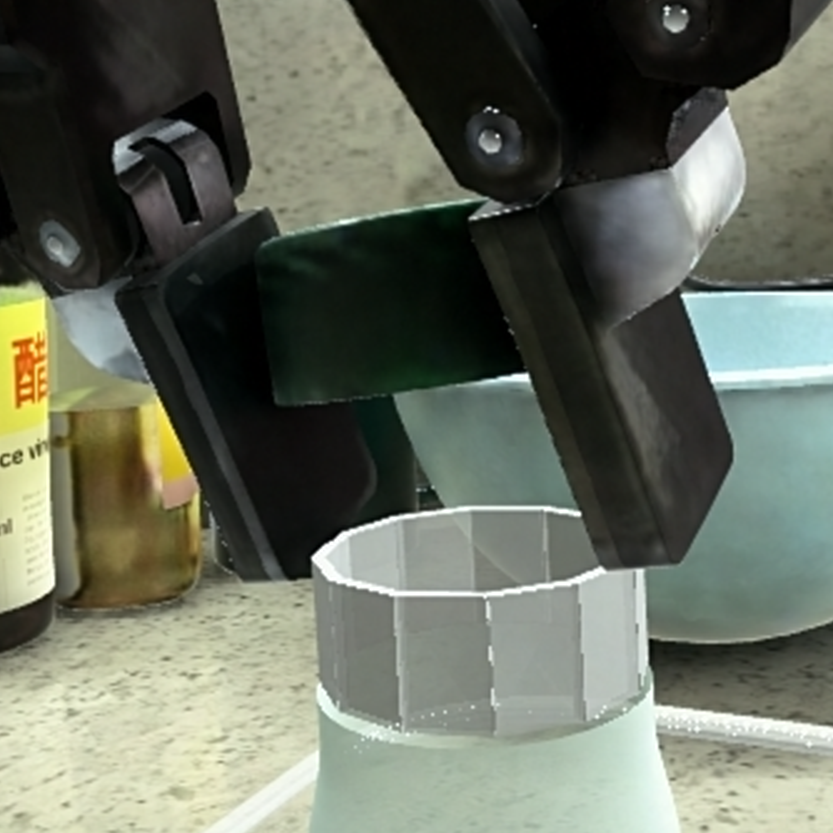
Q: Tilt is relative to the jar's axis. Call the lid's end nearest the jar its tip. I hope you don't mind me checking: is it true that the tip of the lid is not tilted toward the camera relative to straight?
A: No
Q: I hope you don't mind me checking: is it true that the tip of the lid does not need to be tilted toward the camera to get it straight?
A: Yes
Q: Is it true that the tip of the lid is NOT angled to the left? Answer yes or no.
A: yes
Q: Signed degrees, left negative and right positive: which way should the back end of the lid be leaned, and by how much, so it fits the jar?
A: +6°
